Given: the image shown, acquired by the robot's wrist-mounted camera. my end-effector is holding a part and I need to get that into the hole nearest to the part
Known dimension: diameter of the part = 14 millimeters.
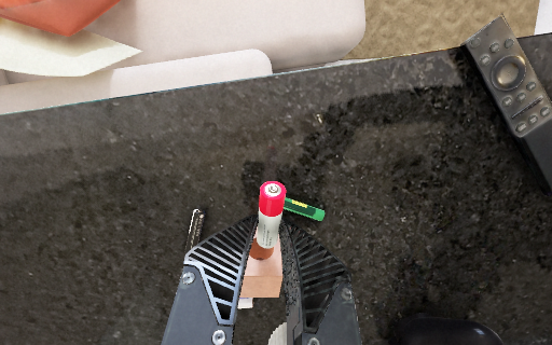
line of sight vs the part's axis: 31.9 deg
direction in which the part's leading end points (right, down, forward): [-0.09, 0.73, 0.68]
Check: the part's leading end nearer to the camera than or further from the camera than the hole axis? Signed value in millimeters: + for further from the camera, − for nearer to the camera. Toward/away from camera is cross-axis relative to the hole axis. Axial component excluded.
-5.2
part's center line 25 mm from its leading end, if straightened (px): x=269, y=215
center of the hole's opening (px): x=260, y=248
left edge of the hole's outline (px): x=247, y=247
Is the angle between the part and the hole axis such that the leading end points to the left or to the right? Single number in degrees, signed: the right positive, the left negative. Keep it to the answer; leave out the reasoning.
-0.8
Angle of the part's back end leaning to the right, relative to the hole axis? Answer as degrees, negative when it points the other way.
0.8
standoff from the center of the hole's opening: 19.4 mm
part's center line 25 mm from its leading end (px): x=269, y=216
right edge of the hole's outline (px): x=273, y=249
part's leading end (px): x=267, y=239
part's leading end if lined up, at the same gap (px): x=261, y=232
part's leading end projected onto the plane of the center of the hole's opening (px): x=265, y=254
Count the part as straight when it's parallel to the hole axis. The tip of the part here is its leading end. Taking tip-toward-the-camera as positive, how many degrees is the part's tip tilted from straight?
-2.4 degrees
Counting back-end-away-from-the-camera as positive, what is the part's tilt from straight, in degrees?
-2.4 degrees
